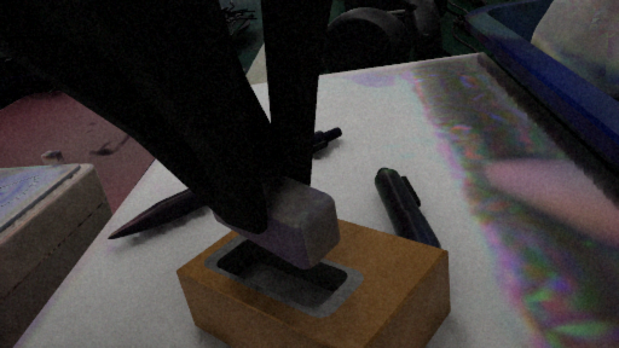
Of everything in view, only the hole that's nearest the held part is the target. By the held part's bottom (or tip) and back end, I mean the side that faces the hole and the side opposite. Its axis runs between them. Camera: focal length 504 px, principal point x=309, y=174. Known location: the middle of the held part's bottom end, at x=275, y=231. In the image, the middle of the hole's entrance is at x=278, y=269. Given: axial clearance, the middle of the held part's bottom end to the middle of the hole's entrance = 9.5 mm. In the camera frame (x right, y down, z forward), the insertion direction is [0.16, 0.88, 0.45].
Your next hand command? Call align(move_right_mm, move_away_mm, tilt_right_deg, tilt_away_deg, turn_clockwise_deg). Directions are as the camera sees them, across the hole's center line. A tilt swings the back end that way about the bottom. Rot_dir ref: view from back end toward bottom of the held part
align(-1.6, -4.2, 2, 9, -4)

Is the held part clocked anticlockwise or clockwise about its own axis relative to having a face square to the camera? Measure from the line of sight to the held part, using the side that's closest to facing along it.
anticlockwise

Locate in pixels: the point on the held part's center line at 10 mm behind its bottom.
x=268, y=204

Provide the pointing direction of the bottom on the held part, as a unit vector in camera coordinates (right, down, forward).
[0.16, 0.79, 0.59]

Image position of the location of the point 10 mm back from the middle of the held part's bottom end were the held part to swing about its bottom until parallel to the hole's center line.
x=268, y=200

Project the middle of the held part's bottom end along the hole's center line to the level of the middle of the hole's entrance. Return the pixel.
x=282, y=259
